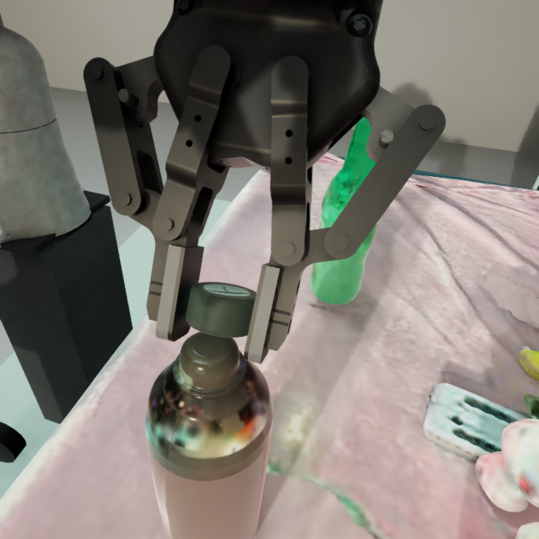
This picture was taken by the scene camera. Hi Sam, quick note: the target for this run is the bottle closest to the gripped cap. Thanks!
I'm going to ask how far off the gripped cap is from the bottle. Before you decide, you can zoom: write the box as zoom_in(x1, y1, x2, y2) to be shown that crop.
zoom_in(150, 250, 290, 390)
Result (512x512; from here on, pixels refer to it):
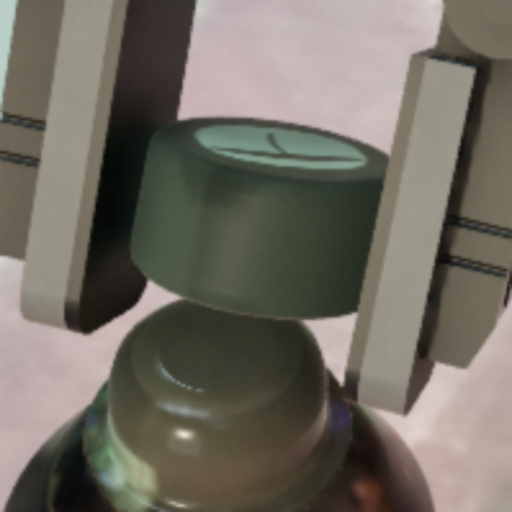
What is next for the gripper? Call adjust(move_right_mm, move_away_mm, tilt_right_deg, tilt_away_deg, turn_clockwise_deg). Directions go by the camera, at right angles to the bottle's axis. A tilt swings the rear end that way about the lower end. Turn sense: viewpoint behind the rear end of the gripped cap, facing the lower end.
adjust(-4.7, 2.1, -10, -26, 0)
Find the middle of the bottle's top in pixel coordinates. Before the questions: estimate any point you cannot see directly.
(217, 346)
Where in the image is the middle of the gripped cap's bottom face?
(257, 276)
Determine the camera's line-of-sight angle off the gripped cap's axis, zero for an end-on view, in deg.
71.6
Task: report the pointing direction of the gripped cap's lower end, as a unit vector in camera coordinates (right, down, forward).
[-0.18, 0.97, 0.17]
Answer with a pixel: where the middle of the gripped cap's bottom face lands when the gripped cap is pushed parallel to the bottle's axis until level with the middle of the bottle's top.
(258, 358)
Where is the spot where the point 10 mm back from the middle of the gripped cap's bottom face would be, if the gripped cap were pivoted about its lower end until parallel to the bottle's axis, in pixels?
(257, 210)
